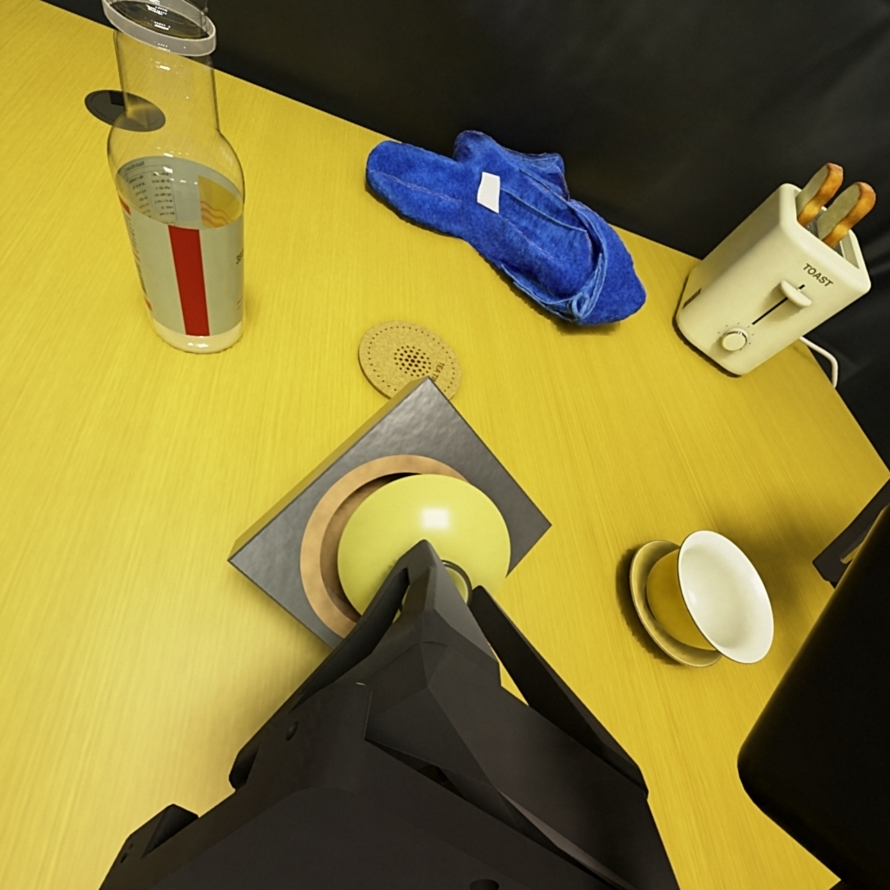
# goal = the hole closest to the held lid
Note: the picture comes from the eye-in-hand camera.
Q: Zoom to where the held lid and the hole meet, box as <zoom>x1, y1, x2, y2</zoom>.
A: <zoom>200, 400, 520, 720</zoom>
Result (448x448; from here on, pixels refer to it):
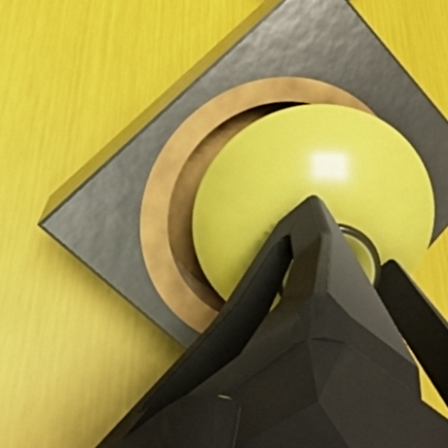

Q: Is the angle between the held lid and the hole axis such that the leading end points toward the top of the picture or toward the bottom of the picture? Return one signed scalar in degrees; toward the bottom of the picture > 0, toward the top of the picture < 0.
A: -8

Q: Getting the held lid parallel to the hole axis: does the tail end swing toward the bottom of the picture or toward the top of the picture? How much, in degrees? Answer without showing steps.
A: 8° up
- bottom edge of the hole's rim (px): [284, 322]

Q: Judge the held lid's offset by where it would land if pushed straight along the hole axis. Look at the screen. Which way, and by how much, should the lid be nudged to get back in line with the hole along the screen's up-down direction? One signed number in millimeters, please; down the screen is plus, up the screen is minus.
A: +3.2 mm
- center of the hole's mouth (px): [284, 212]
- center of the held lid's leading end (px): [316, 219]
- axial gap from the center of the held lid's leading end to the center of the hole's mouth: 20.4 mm
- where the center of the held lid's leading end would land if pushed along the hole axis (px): [298, 202]
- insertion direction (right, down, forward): [-0.35, -0.05, 0.94]
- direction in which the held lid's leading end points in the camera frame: [-0.15, -0.19, 0.97]
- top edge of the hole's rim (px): [283, 101]

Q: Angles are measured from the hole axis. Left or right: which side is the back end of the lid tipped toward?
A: Left
